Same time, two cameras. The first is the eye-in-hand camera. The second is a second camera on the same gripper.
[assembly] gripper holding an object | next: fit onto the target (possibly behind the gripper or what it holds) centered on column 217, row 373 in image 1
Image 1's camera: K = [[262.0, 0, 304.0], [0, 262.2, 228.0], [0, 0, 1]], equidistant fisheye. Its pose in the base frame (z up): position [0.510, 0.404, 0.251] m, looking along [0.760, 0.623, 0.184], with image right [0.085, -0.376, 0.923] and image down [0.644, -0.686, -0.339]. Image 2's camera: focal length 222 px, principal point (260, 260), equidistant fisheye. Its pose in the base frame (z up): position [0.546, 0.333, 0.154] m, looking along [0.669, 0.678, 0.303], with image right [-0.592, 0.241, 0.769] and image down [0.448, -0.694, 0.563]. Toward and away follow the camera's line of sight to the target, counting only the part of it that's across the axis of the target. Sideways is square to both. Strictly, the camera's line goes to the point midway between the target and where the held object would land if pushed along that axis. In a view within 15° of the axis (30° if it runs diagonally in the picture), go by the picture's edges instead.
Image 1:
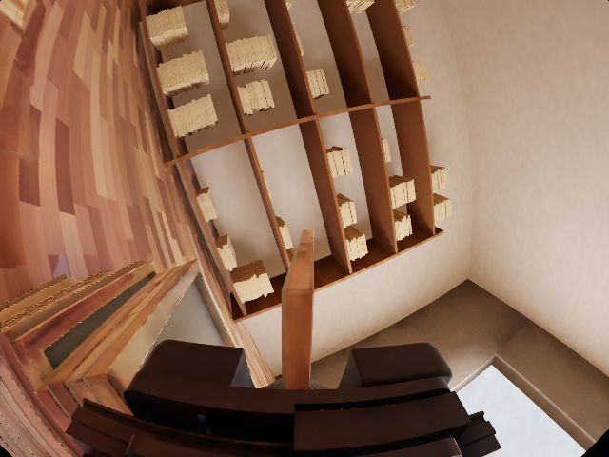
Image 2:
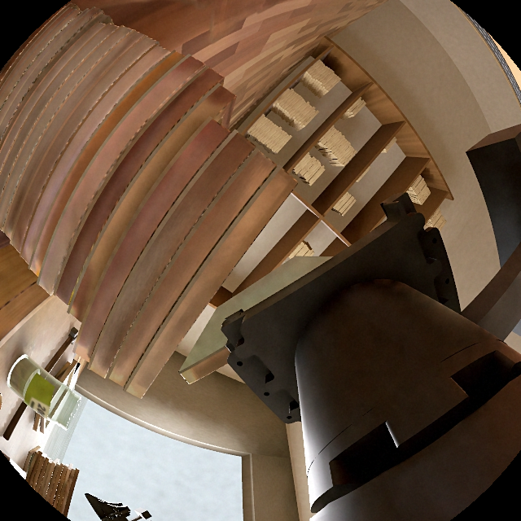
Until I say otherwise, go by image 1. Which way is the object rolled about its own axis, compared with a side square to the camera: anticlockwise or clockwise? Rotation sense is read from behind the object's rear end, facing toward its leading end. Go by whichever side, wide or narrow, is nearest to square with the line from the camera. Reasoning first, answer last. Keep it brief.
Across its leading end, its midline runs from (295, 395) to (297, 244)
Square to the camera, that would run from (292, 414) to (299, 248)
So it's rolled about 29° anticlockwise
Final answer: anticlockwise
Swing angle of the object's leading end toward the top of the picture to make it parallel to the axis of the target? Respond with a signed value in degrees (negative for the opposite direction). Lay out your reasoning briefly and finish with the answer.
Leading end at (295, 331)
10 mm back along its center line: (306, 331)
If it were straight, that would be at (306, 327)
The difference has a component of 4.5 px toward the bottom of the picture
At about 1.08 px/mm, that's 4.5 / 1.08 = 4.2 mm
Its rear end leans asin(4.2 / 10) = 25° that way, so its leading end points toward the top of the picture
Final answer: -25
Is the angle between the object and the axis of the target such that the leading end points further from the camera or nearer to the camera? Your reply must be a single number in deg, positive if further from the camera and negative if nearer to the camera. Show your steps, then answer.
If it were straight, the object would be seen about 91° from end-on
It's seen about 87° from end-on
Its rear end leans 91 - 87 = 4° nearer to the camera, so its leading end points further from the camera
Final answer: 4
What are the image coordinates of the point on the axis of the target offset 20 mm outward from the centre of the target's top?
(239, 367)
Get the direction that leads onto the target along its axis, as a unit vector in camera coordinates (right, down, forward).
[-0.92, 0.34, -0.18]
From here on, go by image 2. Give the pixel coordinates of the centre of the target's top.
(206, 262)
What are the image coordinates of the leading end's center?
(258, 293)
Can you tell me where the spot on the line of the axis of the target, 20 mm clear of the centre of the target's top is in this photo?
(222, 273)
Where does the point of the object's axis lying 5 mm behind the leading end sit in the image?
(260, 296)
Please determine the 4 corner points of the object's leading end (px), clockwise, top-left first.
(216, 307), (294, 255), (356, 256), (178, 372)
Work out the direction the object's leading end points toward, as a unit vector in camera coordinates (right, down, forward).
[-0.55, -0.83, -0.05]
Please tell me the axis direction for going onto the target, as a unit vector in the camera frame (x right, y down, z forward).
[-0.77, -0.56, -0.30]
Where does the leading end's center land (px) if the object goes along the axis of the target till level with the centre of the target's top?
(206, 257)
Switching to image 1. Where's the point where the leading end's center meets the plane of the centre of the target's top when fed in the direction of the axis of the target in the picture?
(220, 358)
